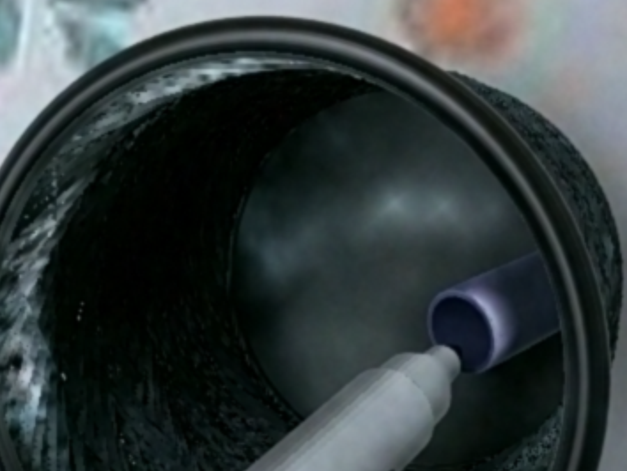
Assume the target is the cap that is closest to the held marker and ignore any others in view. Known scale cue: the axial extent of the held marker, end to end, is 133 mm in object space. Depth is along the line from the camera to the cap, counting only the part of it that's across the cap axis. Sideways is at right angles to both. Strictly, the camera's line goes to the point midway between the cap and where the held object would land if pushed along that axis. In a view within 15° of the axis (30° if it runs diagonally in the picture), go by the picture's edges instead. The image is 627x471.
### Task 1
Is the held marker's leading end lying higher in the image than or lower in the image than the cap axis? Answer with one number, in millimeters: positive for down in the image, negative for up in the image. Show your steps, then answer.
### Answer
Leading end at (457, 349), cap at (460, 332)
Gap along the axis ≈ 3.0 mm
Pushed straight in, it lands at (468, 343)
Its miss has a component of 13.7 px down in the image
Scale that way ≈ 5.66 px/mm
Offset = 13.7 / 5.66 = 2.4 mm
=> 2.4
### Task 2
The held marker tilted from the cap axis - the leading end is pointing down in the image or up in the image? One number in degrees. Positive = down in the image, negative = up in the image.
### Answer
-9
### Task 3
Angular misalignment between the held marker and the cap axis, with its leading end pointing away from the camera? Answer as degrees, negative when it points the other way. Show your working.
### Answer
Leading end at (457, 349)
30 mm back along its center line: (378, 422)
If it were straight, that would be at (337, 408)
The difference has a component of 25.8 px toward the camera
At about 3.93 px/mm, that's 25.8 / 3.93 = 6.6 mm
Its back end leans asin(6.6 / 30) = 13° that way, so its leading end points away from the camera
=> 13
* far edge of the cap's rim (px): (436, 344)
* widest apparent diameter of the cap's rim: 76 px
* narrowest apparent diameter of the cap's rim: 53 px
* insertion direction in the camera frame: [0.74, -0.28, 0.61]
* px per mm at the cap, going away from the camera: 4.0
